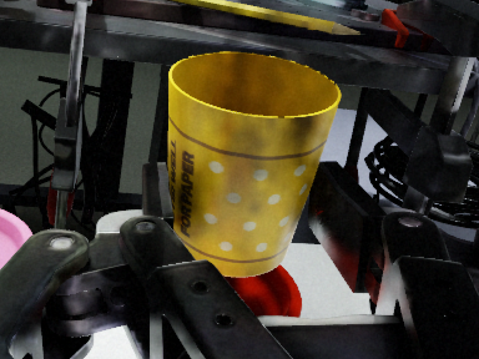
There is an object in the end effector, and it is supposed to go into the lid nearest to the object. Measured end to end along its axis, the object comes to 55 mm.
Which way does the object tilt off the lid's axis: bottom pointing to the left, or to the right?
right
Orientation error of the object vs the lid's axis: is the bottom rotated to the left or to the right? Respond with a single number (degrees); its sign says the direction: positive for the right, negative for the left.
2
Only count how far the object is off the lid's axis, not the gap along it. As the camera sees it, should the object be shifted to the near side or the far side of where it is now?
the near side
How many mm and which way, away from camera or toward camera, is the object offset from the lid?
7.3 mm away from the camera.
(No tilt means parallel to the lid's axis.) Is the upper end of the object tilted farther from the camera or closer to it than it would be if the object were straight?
closer
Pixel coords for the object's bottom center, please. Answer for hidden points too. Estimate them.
[227, 239]
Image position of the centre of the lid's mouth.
[220, 278]
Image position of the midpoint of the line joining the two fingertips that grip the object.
[235, 188]
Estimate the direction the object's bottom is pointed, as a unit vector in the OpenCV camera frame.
[-0.05, 0.89, 0.46]
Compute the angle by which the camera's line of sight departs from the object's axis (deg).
52°
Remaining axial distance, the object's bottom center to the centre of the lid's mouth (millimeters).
9.9 mm
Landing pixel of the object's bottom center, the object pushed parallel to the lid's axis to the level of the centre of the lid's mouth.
[221, 265]
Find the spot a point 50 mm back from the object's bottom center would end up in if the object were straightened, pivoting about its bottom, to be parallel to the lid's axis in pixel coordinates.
[260, 92]
